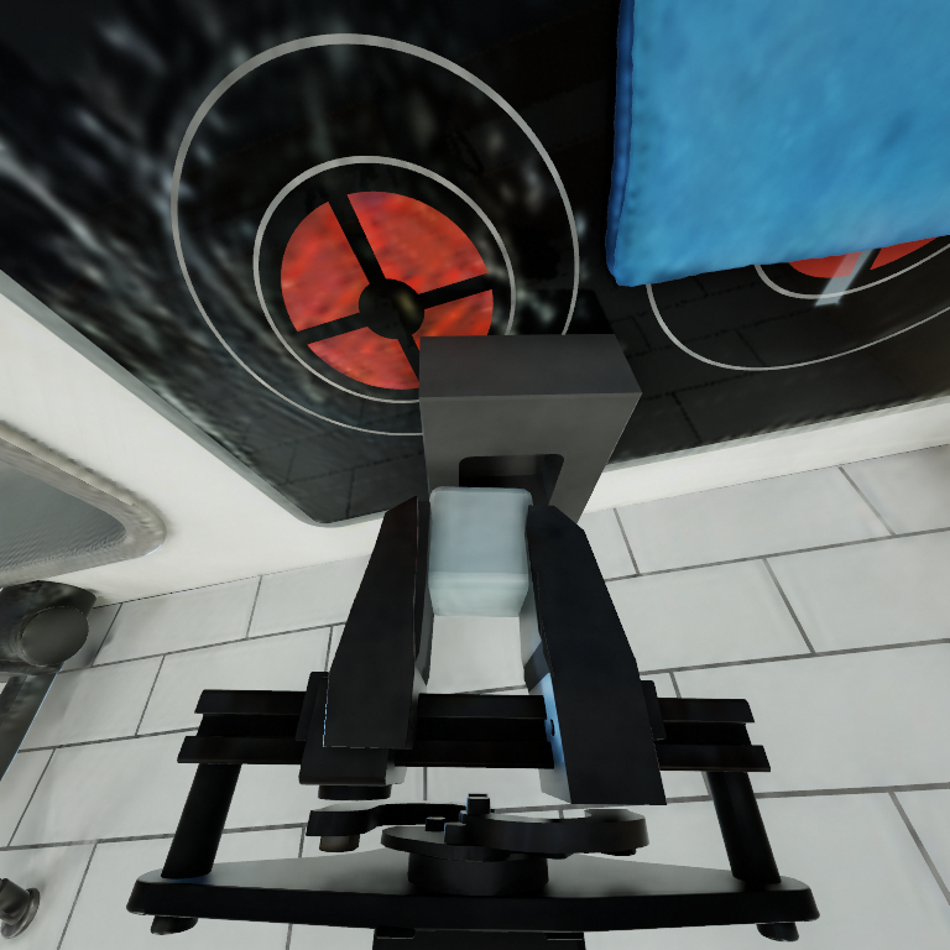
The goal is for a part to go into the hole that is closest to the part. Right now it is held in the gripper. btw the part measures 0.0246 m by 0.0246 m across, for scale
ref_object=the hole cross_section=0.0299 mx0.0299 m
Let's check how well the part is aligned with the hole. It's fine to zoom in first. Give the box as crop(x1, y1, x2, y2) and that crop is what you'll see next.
crop(270, 310, 630, 670)
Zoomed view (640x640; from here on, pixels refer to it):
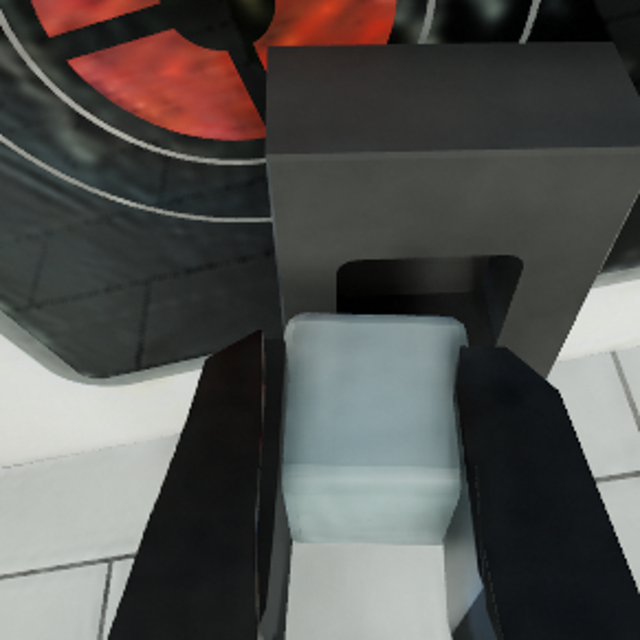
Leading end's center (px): (373, 354)
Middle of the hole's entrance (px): (423, 312)
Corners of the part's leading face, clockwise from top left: (287, 306), (466, 311), (444, 394), (296, 390)
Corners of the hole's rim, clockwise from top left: (336, 260), (527, 254), (492, 354), (336, 361)
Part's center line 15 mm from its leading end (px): (372, 449)
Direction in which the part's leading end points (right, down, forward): [0.01, -0.81, 0.58]
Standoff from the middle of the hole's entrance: 13.6 mm
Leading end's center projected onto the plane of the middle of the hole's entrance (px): (366, 281)
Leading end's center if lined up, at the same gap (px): (433, 382)

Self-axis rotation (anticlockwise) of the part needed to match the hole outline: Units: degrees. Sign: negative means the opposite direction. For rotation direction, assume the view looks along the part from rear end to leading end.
0

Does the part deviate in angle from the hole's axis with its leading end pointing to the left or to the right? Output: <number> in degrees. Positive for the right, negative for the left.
5

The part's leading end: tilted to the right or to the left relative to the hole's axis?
Right

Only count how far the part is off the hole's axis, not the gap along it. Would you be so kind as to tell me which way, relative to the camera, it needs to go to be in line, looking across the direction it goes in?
Away from the camera

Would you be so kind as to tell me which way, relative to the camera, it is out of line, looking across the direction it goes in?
Toward the camera

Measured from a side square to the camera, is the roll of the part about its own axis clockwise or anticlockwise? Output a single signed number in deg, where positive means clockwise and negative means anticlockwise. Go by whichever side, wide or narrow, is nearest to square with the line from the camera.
2
